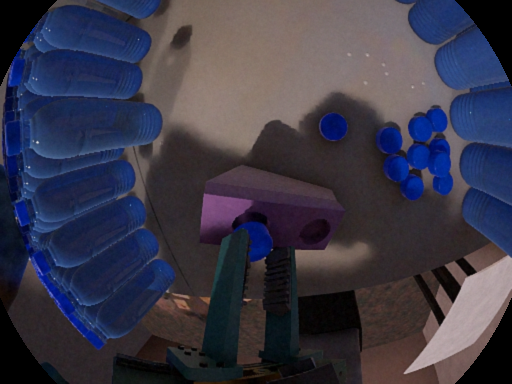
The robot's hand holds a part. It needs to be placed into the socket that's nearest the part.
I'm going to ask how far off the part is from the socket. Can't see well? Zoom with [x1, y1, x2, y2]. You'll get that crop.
[200, 160, 300, 260]
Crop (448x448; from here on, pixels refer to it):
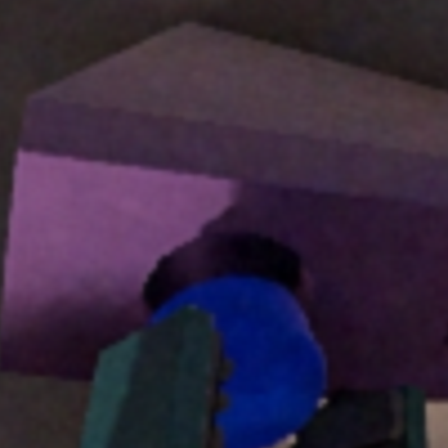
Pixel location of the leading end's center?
(223, 346)
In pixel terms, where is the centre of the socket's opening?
(226, 303)
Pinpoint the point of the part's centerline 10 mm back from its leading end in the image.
(239, 385)
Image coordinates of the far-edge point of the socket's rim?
(237, 364)
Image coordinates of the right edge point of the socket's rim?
(312, 287)
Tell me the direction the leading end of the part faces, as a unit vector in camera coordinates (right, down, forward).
[-0.27, -0.45, 0.85]
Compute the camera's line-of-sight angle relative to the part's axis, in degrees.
43 degrees
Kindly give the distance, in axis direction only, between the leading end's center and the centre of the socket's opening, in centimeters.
0.62 cm
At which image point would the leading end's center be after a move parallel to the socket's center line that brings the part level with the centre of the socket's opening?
(219, 322)
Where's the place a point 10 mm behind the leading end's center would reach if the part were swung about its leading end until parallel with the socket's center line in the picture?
(230, 387)
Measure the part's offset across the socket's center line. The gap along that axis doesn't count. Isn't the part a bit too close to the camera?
No
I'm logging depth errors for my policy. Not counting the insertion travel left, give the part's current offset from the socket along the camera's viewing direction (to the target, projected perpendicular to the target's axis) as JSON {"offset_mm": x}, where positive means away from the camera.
{"offset_mm": 4.0}
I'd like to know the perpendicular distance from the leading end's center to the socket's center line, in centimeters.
0.44 cm
